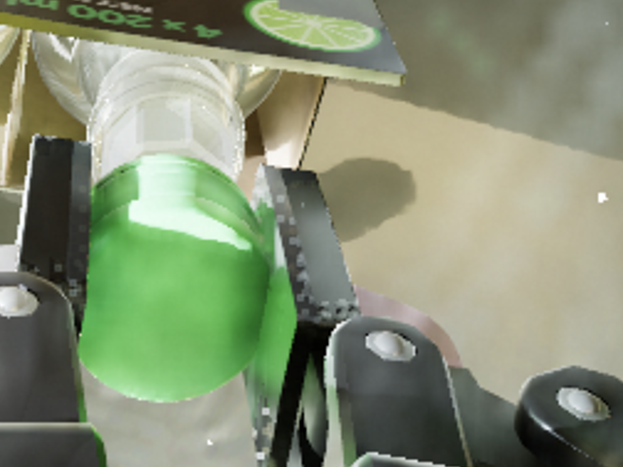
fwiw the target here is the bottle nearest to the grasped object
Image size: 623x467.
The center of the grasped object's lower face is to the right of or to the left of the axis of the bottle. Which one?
left
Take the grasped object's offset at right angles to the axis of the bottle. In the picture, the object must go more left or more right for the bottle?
More right
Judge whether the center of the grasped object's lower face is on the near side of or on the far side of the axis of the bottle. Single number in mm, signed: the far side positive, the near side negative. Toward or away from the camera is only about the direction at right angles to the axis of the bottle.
-2.1
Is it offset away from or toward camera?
Toward
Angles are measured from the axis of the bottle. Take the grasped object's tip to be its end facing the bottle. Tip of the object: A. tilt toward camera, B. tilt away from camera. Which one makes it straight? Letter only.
A
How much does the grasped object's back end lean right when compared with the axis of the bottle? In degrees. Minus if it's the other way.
2
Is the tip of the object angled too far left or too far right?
Too far left
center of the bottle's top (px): (168, 200)
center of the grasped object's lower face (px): (163, 242)
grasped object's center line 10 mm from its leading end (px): (167, 279)
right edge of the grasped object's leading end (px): (258, 236)
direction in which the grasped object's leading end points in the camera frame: [-0.11, -0.21, 0.97]
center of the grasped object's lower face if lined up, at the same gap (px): (170, 256)
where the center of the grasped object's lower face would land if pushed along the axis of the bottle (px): (162, 187)
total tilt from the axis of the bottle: 5°
